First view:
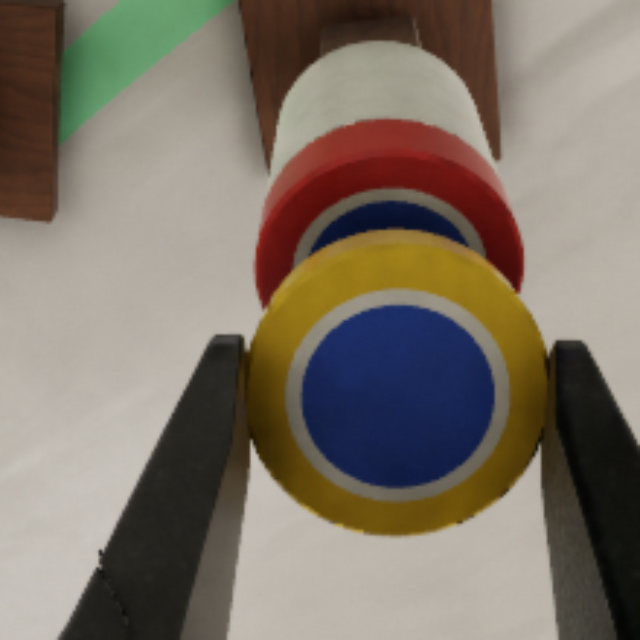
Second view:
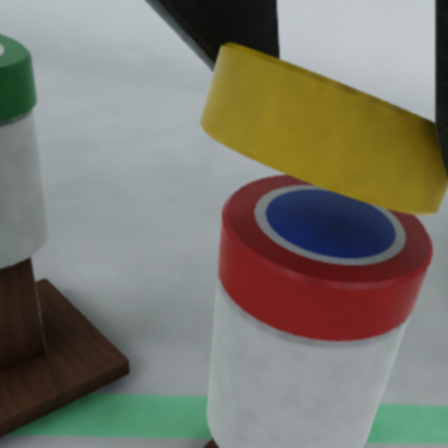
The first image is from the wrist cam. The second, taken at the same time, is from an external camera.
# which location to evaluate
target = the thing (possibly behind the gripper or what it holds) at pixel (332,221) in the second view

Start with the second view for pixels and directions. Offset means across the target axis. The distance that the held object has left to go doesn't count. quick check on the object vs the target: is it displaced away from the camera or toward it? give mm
toward the camera, 6.9 mm
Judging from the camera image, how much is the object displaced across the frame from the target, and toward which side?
3.4 mm toward the left
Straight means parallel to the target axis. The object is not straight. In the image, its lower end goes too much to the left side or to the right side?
left
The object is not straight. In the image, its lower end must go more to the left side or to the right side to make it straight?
right
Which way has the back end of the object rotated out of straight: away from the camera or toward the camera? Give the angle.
Away from the camera, 18°
